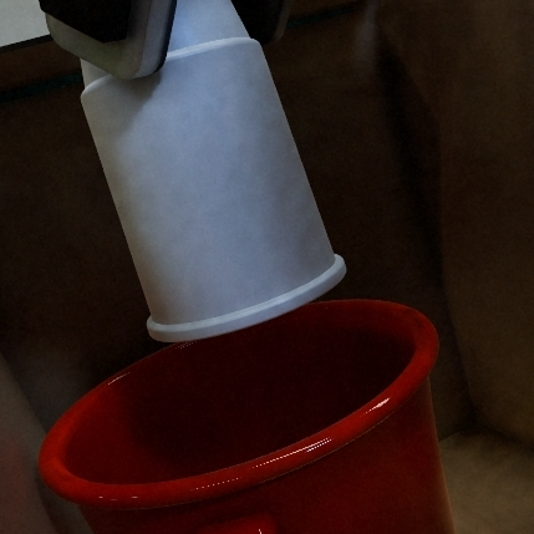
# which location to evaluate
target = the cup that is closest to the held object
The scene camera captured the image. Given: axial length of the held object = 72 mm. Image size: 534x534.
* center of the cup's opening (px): [237, 374]
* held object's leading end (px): [250, 303]
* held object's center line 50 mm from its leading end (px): [174, 80]
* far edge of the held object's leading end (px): [241, 285]
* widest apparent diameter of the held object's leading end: 207 px
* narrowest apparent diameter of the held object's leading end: 48 px
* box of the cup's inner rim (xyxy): [54, 304, 416, 482]
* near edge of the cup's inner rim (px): [257, 455]
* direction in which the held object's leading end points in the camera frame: [0.29, 0.93, 0.22]
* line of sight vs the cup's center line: 70°

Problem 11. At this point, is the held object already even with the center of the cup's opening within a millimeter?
no
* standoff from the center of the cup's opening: 14.3 mm
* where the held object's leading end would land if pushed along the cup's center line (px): [268, 361]
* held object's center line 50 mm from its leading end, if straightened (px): [177, 78]

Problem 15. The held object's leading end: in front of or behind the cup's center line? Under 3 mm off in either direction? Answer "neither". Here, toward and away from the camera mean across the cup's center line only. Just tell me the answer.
neither

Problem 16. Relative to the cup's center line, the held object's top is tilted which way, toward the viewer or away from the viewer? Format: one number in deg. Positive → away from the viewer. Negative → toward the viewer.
1
